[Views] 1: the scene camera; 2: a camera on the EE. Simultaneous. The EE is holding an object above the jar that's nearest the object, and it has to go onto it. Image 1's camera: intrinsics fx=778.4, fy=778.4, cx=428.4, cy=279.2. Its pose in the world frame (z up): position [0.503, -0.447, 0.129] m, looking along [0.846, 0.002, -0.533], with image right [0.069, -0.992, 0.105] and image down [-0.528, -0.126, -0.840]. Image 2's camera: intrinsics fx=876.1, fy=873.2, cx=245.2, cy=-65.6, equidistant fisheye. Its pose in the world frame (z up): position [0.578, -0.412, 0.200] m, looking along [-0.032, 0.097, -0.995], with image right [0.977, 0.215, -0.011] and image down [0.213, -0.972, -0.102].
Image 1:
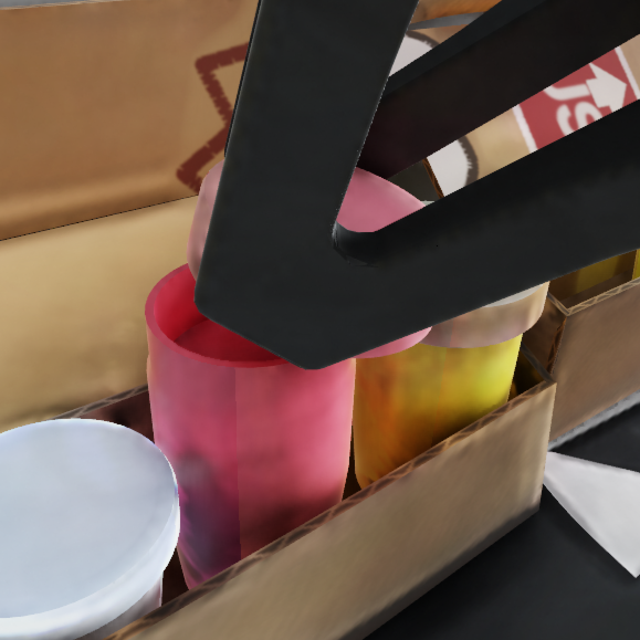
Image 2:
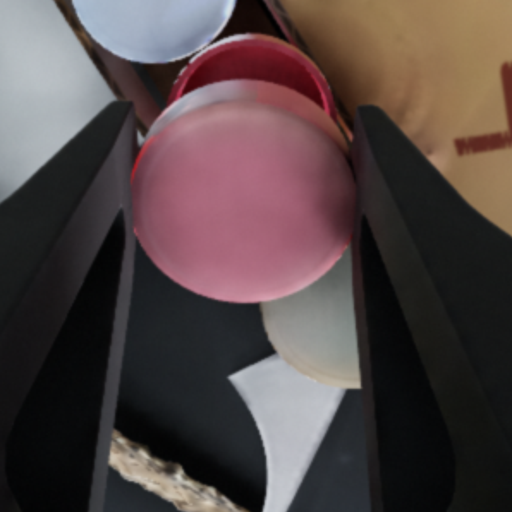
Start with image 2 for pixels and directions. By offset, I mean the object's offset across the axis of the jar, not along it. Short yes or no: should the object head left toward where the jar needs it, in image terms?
No
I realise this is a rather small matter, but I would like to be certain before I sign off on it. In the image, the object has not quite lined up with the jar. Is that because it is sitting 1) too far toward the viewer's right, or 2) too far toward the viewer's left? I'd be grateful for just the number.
2
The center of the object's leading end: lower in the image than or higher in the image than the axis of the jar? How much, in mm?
lower, 7 mm
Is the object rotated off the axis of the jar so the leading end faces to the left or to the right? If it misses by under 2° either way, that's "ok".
ok
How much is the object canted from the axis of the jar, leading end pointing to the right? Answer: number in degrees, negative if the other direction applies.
1
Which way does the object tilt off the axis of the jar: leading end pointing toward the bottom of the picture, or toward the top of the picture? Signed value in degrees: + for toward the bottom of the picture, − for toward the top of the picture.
-14
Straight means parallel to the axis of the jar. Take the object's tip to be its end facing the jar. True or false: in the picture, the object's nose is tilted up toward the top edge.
True
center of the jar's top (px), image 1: (253, 302)
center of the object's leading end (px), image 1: (315, 276)
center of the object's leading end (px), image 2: (244, 180)
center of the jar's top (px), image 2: (250, 125)
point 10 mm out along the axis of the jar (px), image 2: (250, 133)
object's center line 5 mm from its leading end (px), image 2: (243, 195)
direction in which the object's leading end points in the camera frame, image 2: [0.02, -0.15, 0.99]
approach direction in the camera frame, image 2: [0.01, 0.10, 0.99]
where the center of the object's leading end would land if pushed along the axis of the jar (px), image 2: (245, 175)
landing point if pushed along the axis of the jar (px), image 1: (314, 306)
